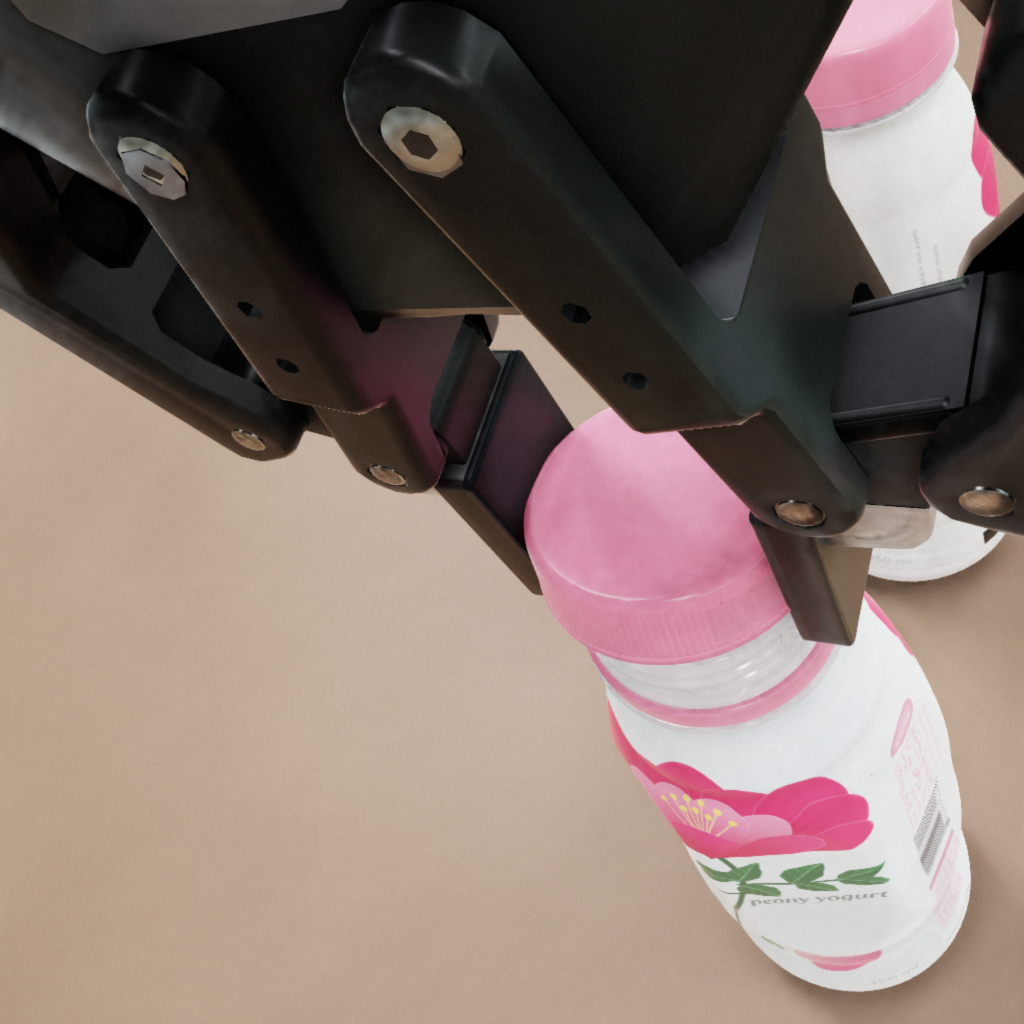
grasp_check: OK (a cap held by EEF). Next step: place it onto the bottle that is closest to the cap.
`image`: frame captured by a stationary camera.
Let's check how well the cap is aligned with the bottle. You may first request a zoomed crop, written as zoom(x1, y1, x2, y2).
zoom(480, 370, 940, 830)
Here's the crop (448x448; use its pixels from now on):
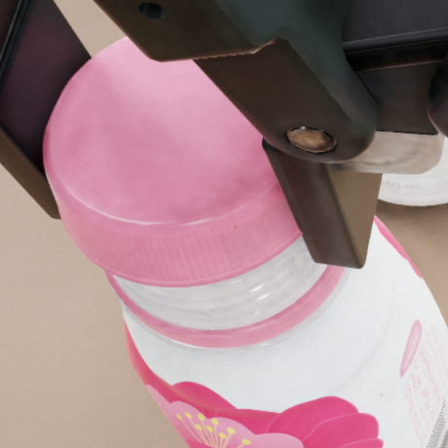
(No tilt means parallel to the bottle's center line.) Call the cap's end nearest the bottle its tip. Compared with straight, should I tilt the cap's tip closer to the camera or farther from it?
Farther from the camera.
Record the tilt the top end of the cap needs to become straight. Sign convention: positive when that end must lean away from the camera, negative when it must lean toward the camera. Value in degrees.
-7°
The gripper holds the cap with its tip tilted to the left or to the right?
The tip is tilted to the left.
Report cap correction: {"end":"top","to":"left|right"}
{"end":"top","to":"left"}
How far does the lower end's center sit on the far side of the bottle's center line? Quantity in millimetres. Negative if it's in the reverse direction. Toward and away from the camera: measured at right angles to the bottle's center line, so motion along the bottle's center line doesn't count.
0
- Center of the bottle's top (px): (201, 183)
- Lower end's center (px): (191, 166)
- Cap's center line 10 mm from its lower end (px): (175, 123)
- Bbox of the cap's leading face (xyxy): [58, 62, 336, 287]
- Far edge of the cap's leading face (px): (145, 78)
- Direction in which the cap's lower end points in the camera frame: [0.33, 0.62, 0.71]
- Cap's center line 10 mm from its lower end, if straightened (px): (173, 131)
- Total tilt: 8°
